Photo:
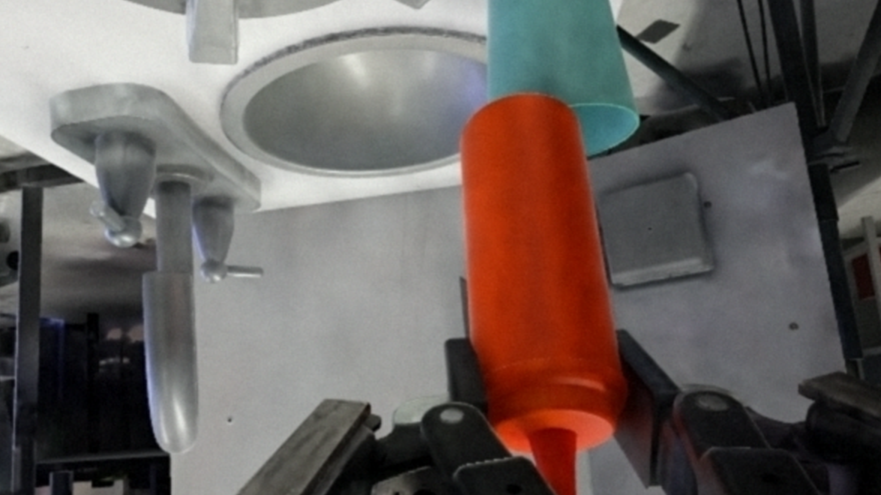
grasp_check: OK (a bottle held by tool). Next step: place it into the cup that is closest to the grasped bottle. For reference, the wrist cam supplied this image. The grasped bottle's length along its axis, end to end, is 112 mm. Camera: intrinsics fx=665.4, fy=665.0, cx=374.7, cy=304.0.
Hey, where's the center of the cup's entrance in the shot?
(561, 137)
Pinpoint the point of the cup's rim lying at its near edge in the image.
(560, 108)
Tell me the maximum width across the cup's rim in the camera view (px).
147 px
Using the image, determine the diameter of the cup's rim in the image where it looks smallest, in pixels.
52 px
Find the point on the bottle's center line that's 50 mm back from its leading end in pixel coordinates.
(534, 276)
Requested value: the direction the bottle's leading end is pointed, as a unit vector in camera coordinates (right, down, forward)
[0.04, -0.85, 0.53]
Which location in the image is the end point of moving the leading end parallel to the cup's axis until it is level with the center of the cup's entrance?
(516, 112)
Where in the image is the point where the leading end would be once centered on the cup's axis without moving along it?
(564, 161)
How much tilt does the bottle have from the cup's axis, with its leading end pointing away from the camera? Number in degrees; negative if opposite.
24
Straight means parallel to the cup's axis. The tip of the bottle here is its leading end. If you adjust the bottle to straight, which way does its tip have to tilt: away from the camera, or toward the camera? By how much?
Toward the camera, 24 degrees
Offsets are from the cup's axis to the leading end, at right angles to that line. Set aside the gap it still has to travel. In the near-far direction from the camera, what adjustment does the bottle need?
Move it farther from the camera.
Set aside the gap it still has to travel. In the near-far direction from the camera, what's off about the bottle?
It's too near the camera.
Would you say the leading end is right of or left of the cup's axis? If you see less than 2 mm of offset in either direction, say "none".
Left
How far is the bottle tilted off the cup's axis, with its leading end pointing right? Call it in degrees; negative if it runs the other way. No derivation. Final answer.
-1
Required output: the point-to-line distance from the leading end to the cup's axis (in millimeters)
29.6 mm
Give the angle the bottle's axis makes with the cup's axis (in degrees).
24°
